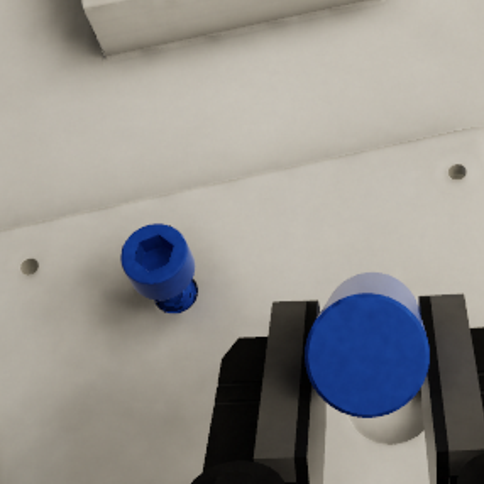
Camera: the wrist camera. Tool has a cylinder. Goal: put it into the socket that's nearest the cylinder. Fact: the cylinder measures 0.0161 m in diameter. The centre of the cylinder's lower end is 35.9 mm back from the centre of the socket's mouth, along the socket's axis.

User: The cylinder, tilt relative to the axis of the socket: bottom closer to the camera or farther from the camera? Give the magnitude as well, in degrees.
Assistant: Farther, 28°
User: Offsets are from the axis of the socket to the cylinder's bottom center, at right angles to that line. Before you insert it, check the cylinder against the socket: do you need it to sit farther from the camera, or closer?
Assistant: Closer
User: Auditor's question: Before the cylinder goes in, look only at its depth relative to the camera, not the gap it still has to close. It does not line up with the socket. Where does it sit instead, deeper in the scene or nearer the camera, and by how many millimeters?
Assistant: Deeper in the scene, 2 mm
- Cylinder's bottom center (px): (372, 320)
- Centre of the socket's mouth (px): (390, 399)
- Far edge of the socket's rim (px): (382, 358)
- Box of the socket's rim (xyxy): [346, 357, 436, 443]
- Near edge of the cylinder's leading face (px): (383, 367)
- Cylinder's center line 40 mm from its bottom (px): (368, 347)
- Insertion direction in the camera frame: [0.08, 0.47, 0.88]
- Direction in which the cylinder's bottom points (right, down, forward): [0.01, 0.00, 1.00]
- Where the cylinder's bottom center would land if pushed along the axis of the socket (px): (387, 392)
